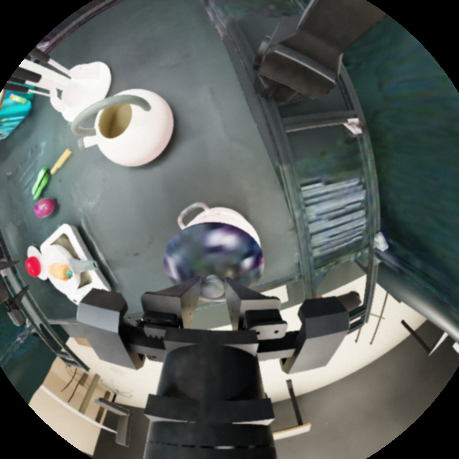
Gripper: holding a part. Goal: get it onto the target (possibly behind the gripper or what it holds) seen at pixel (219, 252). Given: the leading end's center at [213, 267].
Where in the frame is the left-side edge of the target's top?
[177, 249]
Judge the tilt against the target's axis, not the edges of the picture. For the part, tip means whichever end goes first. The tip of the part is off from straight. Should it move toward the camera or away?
away
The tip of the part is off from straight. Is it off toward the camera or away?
toward
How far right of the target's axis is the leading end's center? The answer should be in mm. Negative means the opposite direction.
-5.9
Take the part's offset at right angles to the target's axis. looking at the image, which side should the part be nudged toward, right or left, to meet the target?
right
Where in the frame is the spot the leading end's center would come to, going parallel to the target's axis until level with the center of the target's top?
[214, 253]
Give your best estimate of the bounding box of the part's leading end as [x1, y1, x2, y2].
[164, 221, 263, 300]
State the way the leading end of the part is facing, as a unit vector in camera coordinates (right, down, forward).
[-0.04, -0.46, 0.88]
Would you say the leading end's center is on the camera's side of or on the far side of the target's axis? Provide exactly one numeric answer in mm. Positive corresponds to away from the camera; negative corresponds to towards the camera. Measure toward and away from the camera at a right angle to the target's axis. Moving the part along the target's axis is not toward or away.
0.5
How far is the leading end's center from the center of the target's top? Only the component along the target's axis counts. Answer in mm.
Unclear from this far: roughly 23 to 48 mm. A closer look would help.
